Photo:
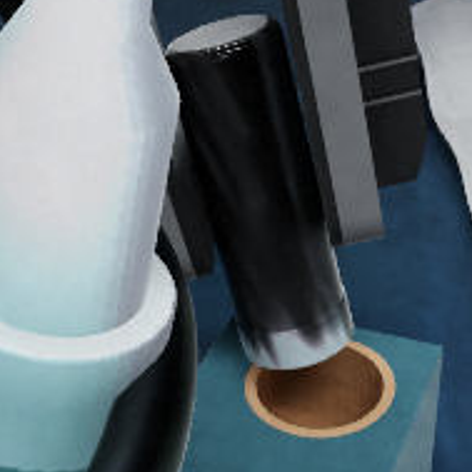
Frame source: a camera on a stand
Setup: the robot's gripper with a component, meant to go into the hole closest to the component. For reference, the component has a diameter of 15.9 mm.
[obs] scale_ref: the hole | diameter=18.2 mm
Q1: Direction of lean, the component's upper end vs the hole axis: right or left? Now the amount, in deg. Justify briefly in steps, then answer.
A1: Lower end at (298, 339)
30 mm back along its center line: (248, 144)
If it were straight, that would be at (293, 153)
The difference has a component of 45.8 px left
At about 7.95 px/mm, that's 45.8 / 7.95 = 5.8 mm
Its upper end leans asin(5.8 / 30) = 11° that way, so its lower end points right
Final answer: 11° left
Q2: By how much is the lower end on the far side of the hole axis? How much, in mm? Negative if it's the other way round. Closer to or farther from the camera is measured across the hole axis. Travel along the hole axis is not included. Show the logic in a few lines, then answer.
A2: Lower end at (298, 339), hole at (319, 383)
Gap along the axis ≈ 4.7 mm
Pushed straight in, it lands at (299, 363)
Its miss has a component of 20.6 px away from the camera
Scale that way ≈ 4.62 px/mm
Offset = 20.6 / 4.62 = 4.5 mm
Final answer: 4.5
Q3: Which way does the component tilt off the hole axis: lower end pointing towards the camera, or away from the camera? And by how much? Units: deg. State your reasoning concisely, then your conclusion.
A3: If it were straight, the component would be seen about 50° from end-on
It's seen about 59° from end-on
Its upper end leans 59 - 50 = 9° away from the camera, so its lower end points towards the camera
Final answer: 9° towards
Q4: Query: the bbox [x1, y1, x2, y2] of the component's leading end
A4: [244, 309, 353, 370]
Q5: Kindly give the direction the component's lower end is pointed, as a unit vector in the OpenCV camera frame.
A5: [0.26, 0.82, 0.51]
